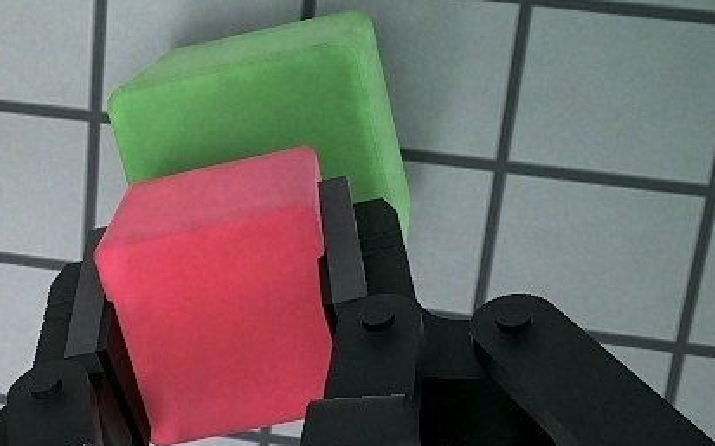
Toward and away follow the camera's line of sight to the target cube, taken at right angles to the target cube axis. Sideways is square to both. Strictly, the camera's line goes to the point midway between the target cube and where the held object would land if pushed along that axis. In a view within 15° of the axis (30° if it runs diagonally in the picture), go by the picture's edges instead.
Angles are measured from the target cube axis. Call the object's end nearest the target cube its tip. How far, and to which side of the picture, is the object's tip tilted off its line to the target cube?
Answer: 6° to the left

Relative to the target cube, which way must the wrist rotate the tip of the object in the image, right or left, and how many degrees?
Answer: Right, 6 degrees

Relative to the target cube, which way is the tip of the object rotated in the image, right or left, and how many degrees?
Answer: Left, 6 degrees

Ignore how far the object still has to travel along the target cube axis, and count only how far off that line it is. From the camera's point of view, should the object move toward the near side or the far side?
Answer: Toward the near side.

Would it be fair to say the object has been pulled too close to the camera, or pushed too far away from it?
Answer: pushed
